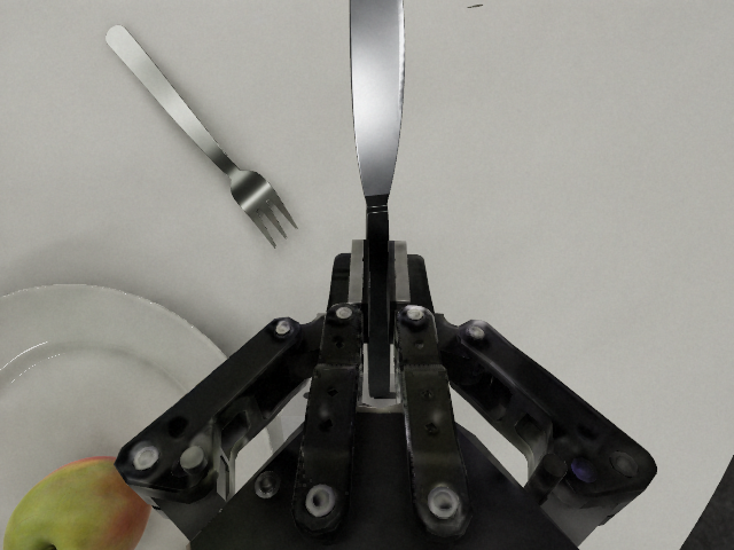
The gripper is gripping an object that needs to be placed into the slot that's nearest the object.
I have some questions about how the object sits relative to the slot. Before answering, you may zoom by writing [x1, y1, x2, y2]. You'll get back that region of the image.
[320, 310, 440, 430]
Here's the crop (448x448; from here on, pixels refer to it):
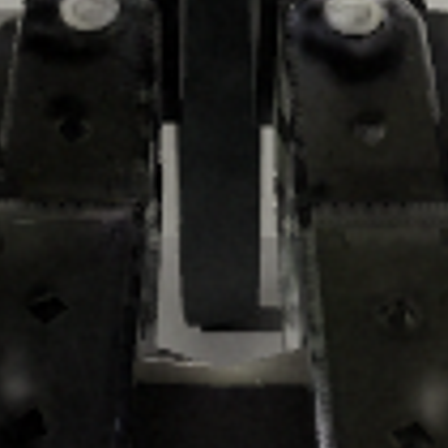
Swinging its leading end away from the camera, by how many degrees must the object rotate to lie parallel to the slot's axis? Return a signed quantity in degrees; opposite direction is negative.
-10
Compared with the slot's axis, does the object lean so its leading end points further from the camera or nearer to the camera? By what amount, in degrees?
10 degrees further
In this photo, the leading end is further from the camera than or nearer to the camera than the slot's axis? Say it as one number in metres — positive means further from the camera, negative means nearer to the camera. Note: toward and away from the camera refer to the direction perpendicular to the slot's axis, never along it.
0.0005
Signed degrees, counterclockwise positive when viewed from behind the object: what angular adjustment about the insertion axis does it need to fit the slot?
-12
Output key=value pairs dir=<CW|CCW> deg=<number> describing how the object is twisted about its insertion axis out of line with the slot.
dir=CCW deg=12
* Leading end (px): [220, 314]
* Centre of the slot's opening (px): [246, 319]
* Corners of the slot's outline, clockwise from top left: [201, 307], [291, 307], [293, 333], [200, 332]
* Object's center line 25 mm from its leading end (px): [218, 192]
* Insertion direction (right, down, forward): [0.02, 0.91, 0.41]
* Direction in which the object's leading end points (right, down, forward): [0.03, 0.82, 0.57]
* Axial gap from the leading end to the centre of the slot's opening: 0.0005 m
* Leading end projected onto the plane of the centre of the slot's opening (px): [220, 317]
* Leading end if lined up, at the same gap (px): [246, 317]
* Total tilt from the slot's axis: 10 degrees
